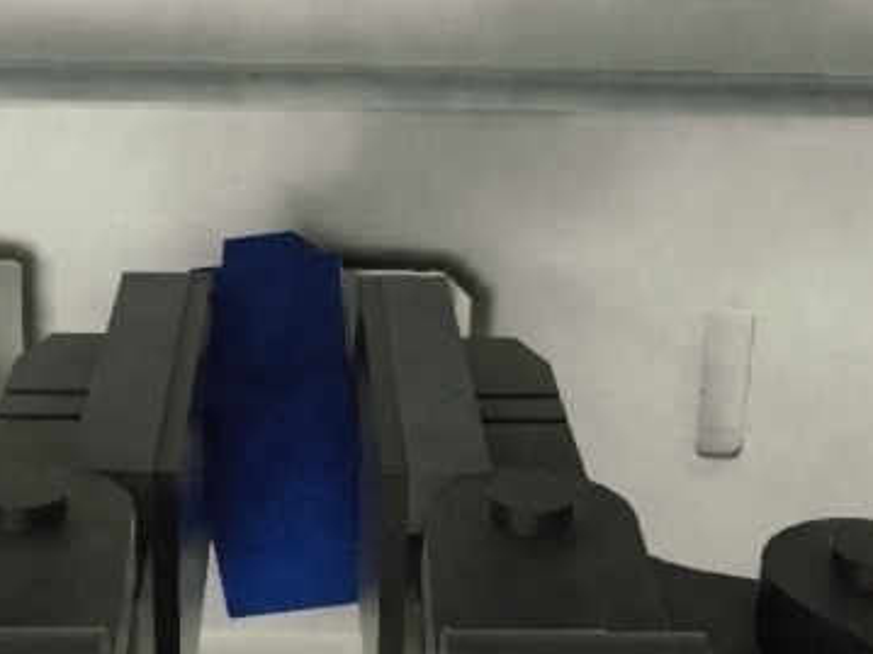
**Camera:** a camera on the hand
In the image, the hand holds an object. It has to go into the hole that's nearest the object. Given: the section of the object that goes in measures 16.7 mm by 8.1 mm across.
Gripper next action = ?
Swing the object's rear end 9° toward the camera, pivoting on its leading end. Twist it 10° clockwise, as seen from its rear end. Shift the object 10 mm right and 8 mm away from the camera. Then guide it straight in.
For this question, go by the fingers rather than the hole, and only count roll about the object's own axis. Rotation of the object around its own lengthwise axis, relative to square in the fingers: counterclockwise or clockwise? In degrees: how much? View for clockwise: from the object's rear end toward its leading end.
counterclockwise, 9°
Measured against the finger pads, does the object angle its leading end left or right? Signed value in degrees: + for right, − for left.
-1
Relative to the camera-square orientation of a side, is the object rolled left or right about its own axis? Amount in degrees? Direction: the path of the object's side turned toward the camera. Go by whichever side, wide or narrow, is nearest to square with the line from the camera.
left, 8°
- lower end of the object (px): (284, 318)
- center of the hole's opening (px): (403, 378)
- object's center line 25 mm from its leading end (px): (286, 493)
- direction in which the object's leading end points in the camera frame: [-0.04, -0.46, 0.89]
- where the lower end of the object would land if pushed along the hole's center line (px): (285, 303)
